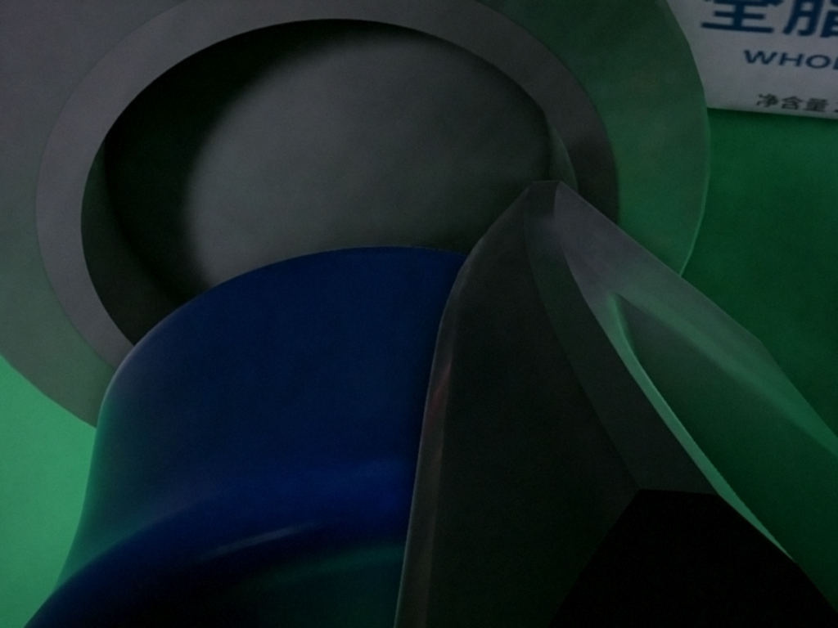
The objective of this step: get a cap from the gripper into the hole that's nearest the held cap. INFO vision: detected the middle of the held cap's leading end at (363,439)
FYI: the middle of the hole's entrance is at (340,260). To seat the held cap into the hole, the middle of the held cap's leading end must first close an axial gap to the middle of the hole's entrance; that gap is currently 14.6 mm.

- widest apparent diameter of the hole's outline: 498 px
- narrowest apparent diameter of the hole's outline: 399 px
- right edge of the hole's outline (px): (578,242)
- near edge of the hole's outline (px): (320,19)
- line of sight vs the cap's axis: 51.8 deg
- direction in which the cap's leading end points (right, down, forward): [-0.16, -0.67, 0.72]
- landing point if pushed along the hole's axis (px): (353,325)
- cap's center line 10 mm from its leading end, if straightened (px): (372,541)

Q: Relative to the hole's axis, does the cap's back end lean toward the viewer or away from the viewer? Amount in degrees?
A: 0.7 deg away

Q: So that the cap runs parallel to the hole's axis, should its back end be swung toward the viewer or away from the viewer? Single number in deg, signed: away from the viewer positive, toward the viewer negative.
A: -0.7

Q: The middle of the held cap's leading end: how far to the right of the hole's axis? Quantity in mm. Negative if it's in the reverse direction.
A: 0.7

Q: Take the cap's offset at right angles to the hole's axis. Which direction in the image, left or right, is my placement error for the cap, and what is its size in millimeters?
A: Right, 0.7 mm

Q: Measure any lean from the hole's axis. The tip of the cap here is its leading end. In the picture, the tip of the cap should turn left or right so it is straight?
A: right

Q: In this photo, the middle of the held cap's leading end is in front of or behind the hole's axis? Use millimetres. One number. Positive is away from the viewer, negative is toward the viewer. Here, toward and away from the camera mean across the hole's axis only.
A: 8.4
